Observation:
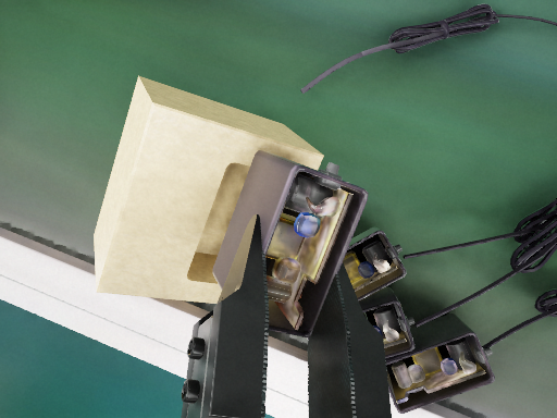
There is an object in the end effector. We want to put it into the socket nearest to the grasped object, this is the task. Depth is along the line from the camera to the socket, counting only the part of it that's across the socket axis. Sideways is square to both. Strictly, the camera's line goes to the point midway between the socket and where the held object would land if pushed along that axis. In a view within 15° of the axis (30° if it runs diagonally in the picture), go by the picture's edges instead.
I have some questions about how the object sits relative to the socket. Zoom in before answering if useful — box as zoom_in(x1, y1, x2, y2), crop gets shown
zoom_in(110, 50, 380, 320)
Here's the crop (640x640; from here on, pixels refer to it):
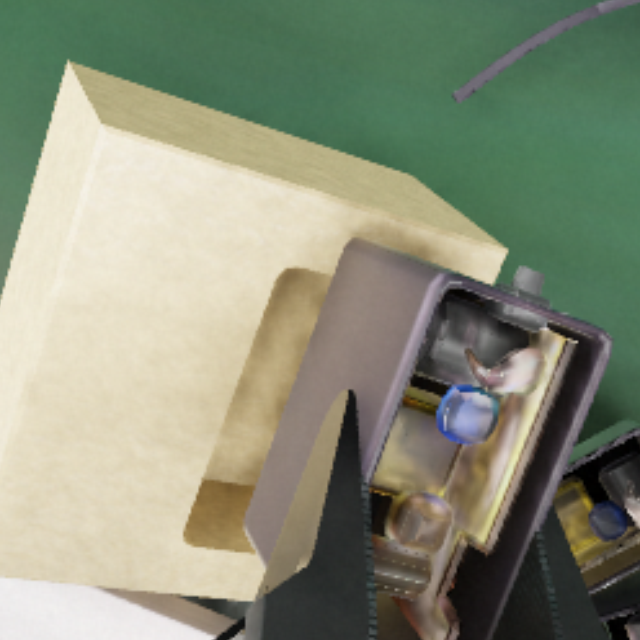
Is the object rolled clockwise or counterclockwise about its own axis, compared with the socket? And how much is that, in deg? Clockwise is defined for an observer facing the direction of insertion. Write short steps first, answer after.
Across its leading end, its midline runs from (312, 548) to (422, 258)
Matched to the socket, that would run from (321, 550) to (413, 255)
So it's rolled about 3° clockwise
So: clockwise, 3°
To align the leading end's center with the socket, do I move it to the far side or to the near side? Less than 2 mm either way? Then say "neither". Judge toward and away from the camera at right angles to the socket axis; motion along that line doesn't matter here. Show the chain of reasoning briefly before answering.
Leading end at (366, 406), socket at (307, 425)
Gap along the axis ≈ 8.6 mm
Pushed straight in, it lands at (348, 381)
Its miss has a component of 13.7 px to the near side
Scale that way ≈ 5.02 px/mm
Offset = 13.7 / 5.02 = 2.7 mm
So: far side
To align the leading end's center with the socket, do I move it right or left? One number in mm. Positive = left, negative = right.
9.6
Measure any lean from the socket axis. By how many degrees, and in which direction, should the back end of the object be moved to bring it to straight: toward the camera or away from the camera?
13°, away from the camera
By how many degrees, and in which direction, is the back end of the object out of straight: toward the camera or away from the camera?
13°, toward the camera
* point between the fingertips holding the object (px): (430, 419)
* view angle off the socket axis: 34°
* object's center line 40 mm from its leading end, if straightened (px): (472, 552)
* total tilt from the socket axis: 13°
